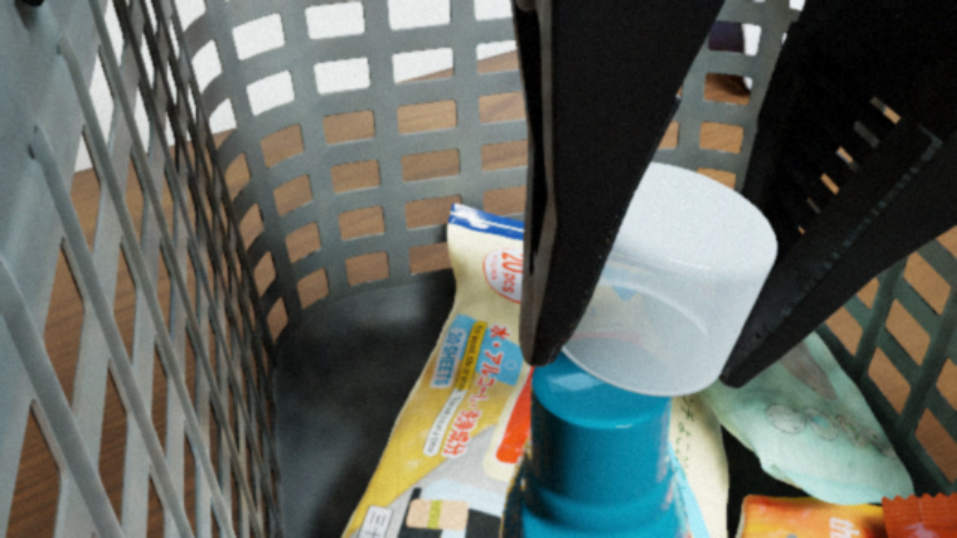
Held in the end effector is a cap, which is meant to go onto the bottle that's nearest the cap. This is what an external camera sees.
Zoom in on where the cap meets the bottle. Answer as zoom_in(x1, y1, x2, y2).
zoom_in(490, 120, 870, 500)
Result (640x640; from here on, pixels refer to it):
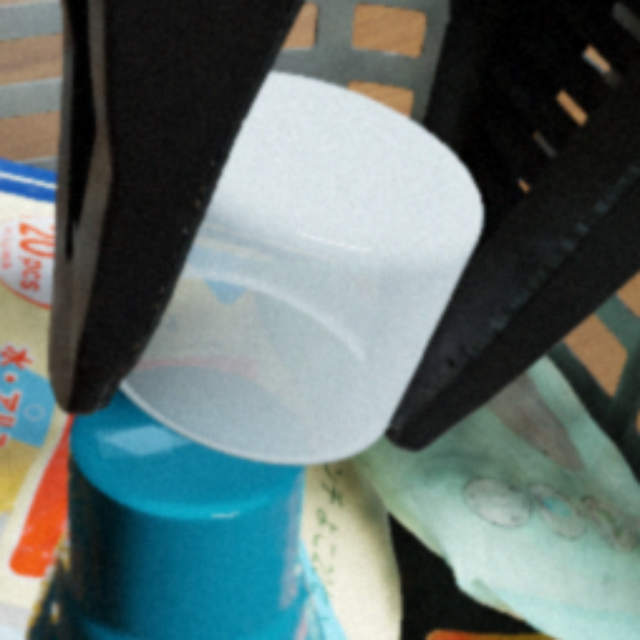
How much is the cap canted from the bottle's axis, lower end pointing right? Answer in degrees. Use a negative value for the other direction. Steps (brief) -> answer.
Lower end at (240, 362)
20 mm back along its center line: (300, 209)
If it were straight, that would be at (252, 205)
The difference has a component of 49.3 px right
At about 10.17 px/mm, that's 49.3 / 10.17 = 4.8 mm
Its top leans asin(4.8 / 20) = 14° that way, so its lower end points left
So: -14
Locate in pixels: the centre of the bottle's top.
(188, 431)
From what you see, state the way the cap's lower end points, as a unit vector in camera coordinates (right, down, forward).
[-0.22, 0.80, 0.55]
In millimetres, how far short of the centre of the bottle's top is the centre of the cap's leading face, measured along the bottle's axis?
9.2 mm
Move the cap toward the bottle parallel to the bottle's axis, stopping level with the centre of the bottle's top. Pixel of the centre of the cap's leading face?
(235, 429)
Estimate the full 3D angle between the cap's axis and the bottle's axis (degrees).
14
